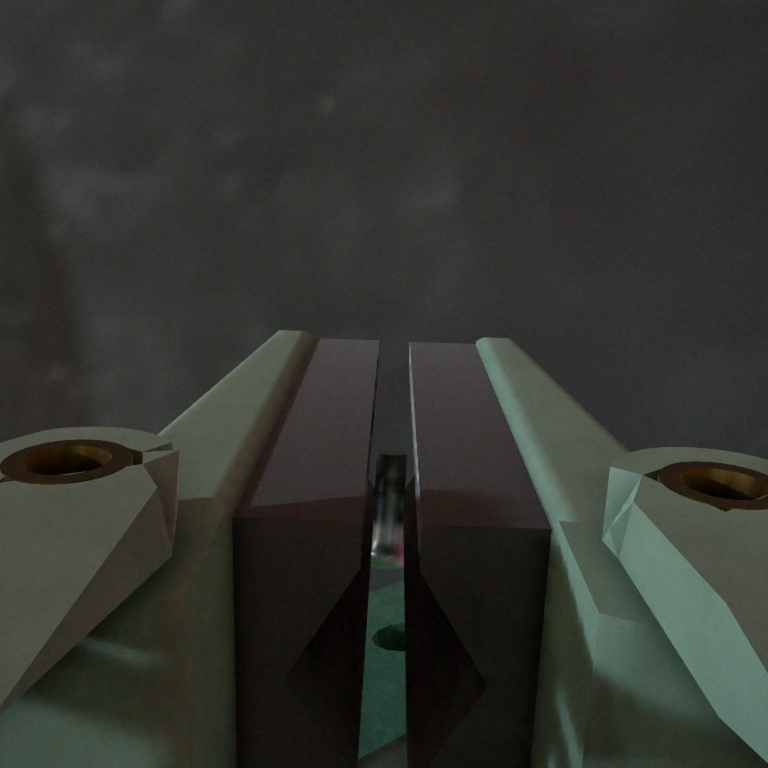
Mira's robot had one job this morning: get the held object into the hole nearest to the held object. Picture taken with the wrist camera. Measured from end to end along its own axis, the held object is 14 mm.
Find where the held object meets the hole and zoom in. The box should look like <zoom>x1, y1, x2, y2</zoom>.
<zoom>240, 420, 560, 740</zoom>
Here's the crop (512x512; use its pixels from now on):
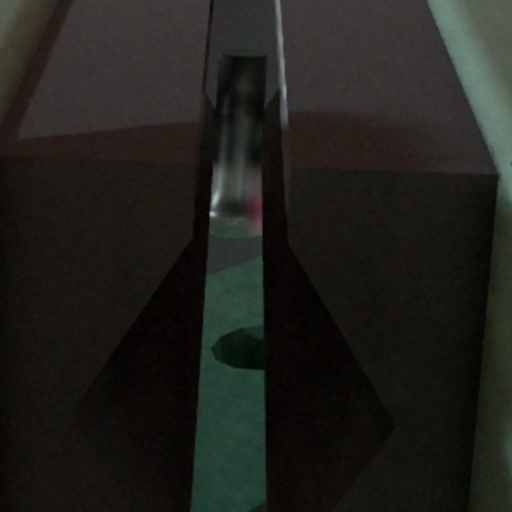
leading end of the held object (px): [233, 230]
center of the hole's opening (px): [265, 346]
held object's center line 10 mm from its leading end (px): [240, 99]
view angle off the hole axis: 66°
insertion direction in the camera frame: [0.08, 0.99, 0.12]
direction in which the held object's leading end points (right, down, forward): [-0.05, 0.99, 0.09]
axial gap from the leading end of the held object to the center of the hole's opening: 9.8 mm
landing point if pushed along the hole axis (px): [243, 355]
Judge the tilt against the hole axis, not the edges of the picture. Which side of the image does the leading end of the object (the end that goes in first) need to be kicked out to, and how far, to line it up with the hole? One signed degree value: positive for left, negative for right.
-7°
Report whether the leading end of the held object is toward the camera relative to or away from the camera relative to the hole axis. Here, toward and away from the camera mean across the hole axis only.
toward
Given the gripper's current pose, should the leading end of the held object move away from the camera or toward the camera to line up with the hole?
away
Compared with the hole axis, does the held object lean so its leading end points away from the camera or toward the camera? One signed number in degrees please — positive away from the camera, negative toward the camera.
-1
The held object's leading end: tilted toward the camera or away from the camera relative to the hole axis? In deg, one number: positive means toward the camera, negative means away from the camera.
1
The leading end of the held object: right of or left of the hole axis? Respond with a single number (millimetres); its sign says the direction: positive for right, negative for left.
-1.7
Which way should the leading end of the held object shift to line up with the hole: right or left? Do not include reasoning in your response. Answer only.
right
